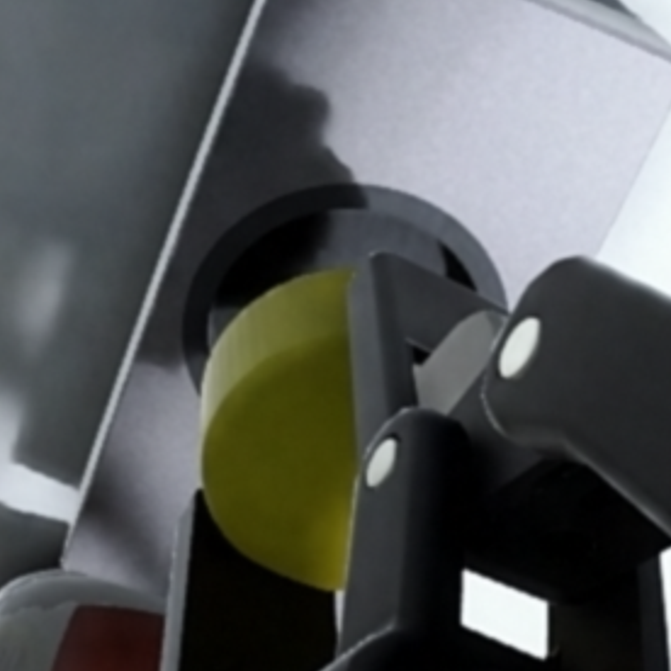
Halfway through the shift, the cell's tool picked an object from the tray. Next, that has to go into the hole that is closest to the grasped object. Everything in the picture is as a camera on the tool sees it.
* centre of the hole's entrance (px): (346, 338)
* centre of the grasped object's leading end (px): (350, 400)
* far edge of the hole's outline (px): (356, 453)
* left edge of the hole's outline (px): (209, 349)
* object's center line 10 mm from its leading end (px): (356, 443)
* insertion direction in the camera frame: [-0.01, -0.46, 0.89]
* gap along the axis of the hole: 29.6 mm
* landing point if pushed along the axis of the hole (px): (342, 301)
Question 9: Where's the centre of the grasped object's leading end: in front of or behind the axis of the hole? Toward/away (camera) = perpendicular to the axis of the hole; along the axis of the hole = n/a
in front
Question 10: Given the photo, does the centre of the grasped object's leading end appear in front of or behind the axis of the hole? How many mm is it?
in front, 6.5 mm
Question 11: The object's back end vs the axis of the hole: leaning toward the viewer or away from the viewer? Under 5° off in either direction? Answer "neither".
neither
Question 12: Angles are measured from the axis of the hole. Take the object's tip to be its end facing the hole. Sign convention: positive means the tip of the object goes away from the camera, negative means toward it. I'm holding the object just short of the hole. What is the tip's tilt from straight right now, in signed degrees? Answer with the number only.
-2
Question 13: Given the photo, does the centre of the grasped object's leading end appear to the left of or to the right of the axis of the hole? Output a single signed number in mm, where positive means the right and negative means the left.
-0.2
